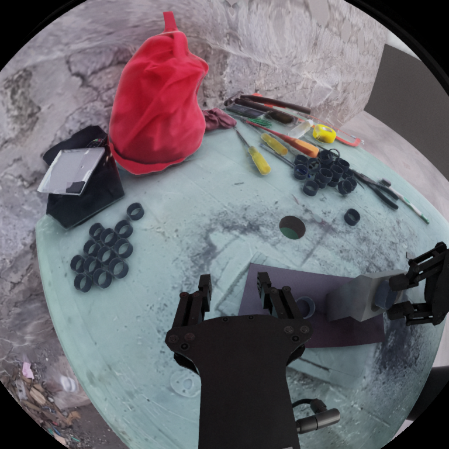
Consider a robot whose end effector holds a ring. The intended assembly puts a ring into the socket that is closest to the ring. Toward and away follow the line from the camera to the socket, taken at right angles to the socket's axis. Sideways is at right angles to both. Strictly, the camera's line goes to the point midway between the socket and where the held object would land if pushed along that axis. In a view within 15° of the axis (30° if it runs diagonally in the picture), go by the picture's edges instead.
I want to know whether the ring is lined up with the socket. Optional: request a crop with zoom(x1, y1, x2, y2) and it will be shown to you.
zoom(340, 250, 440, 350)
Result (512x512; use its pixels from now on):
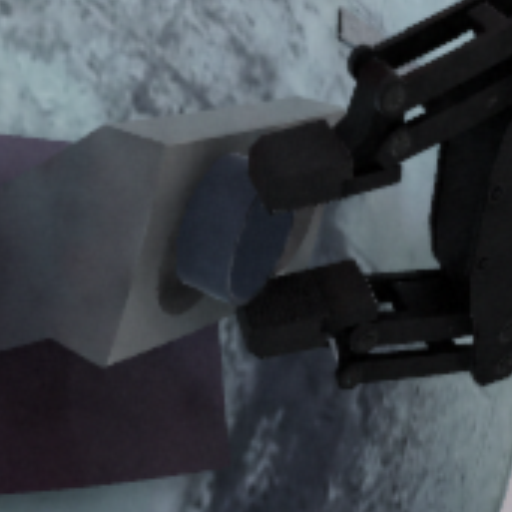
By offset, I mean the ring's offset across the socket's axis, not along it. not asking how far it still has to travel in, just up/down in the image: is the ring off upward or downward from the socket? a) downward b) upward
b
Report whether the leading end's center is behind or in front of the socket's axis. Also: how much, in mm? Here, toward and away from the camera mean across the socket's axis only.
behind, 0.5 mm
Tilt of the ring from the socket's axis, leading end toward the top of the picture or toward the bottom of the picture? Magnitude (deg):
up, 0.5°
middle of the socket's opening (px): (200, 245)
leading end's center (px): (213, 219)
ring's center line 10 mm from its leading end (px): (248, 233)
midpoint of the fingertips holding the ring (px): (248, 254)
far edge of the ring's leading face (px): (237, 229)
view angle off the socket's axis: 62.9°
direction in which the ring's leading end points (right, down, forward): [-0.19, -0.05, 0.98]
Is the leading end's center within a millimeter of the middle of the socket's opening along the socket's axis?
yes
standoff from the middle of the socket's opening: 0.3 mm
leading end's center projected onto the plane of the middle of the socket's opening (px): (212, 219)
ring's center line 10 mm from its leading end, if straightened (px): (248, 232)
